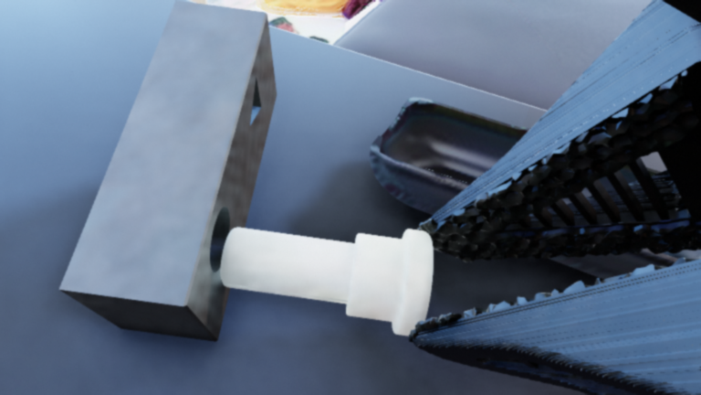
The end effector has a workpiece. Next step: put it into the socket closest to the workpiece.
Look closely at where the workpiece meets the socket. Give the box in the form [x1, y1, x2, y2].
[120, 60, 420, 360]
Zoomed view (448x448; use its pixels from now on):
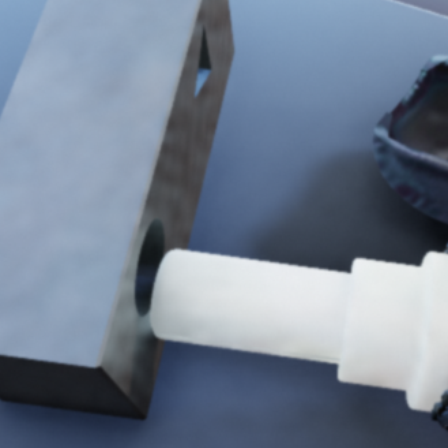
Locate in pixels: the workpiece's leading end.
(161, 292)
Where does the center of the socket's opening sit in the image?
(150, 267)
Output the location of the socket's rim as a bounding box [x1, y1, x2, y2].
[134, 217, 164, 316]
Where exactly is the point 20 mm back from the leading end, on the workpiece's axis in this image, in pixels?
(277, 308)
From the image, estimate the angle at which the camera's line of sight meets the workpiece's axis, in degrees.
77
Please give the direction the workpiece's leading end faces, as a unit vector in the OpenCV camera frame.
[-0.99, -0.14, 0.00]
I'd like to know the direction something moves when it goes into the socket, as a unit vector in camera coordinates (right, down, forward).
[-0.99, -0.13, 0.01]
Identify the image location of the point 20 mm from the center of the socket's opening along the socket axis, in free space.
(268, 283)
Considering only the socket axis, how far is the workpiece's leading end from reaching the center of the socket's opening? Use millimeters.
1.7 mm
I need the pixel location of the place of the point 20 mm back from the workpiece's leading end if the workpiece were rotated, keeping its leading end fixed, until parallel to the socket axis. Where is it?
(277, 308)
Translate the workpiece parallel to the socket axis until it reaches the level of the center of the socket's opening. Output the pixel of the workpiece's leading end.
(151, 291)
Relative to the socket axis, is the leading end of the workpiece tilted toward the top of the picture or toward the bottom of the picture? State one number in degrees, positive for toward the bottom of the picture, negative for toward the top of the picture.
0
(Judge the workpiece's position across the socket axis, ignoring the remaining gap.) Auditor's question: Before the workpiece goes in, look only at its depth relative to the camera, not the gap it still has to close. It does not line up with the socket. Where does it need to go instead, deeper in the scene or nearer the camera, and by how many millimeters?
Nearer the camera, 3.8 mm
